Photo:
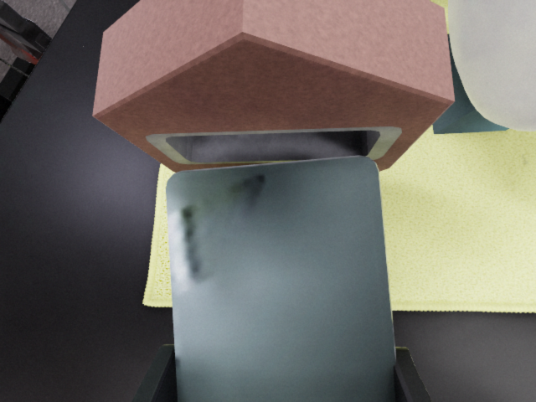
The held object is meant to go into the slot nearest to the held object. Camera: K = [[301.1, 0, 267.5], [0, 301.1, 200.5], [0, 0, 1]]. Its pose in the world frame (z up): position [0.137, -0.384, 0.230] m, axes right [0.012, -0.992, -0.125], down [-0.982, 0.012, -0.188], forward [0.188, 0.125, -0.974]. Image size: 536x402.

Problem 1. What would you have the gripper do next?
Tilt the held object's back end 5 degrees left and 8 degrees toward the camera, pivoting on its leading end. Shift the held object 3.5 mm away from the camera. Then push it straight in.
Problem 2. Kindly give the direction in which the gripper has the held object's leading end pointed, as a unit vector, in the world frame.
[0.99, 0.07, 0.15]
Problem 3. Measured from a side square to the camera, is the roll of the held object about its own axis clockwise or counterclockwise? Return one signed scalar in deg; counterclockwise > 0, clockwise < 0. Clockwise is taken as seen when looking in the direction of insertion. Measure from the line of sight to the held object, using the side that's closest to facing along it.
+4
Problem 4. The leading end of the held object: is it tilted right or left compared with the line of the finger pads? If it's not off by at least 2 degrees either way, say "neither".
neither
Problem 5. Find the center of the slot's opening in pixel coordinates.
[271, 148]
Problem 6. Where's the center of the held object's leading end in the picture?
[270, 167]
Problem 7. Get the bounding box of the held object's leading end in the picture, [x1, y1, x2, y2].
[167, 152, 373, 178]
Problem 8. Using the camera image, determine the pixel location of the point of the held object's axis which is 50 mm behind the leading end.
[280, 304]
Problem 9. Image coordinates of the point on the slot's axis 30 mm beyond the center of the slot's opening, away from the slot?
[271, 226]
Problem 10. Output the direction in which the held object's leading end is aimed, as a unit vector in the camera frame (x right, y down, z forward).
[-0.07, -1.00, 0.05]
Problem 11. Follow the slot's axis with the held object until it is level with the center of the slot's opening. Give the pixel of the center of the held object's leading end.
[270, 145]
